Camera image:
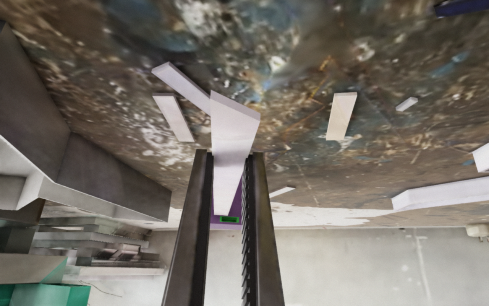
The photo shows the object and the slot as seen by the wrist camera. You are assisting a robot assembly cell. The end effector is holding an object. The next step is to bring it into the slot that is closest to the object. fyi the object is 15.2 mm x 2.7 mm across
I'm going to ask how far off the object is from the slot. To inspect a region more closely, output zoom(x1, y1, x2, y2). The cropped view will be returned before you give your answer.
zoom(160, 160, 260, 260)
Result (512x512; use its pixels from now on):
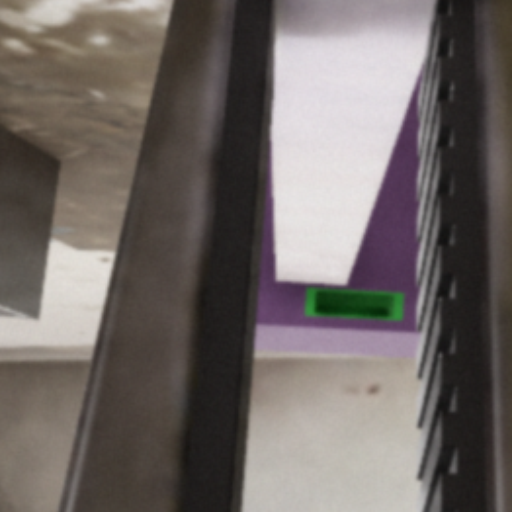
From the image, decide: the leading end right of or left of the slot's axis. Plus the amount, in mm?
Left, 9.7 mm
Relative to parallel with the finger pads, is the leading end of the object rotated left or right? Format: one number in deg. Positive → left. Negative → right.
1
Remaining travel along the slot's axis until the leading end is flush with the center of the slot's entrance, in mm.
Unclear from nearly end-on: roughly 0 to 13 mm. A side view would settle it.
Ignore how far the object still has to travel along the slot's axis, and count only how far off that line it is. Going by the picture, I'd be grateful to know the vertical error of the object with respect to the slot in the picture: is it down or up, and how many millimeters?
Up, 5.0 mm
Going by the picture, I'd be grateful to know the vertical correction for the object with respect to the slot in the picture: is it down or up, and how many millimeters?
Down, 5.0 mm
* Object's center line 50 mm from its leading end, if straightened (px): [317, 229]
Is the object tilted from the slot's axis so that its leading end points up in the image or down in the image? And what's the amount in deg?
Up, 3 degrees
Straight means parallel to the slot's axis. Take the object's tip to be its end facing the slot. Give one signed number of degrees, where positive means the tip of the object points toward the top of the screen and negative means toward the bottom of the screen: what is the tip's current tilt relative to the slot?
3
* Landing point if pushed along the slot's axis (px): [311, 280]
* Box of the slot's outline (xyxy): [314, 290, 394, 317]
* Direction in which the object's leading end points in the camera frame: [-0.10, 0.33, 0.94]
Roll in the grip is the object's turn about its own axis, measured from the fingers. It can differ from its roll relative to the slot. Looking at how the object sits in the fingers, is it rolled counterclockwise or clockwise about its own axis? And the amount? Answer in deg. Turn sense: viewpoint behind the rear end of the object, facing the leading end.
Clockwise, 1 degree
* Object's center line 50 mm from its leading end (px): [316, 242]
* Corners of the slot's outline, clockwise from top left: [315, 290], [394, 295], [393, 317], [314, 313]
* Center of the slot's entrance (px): [354, 304]
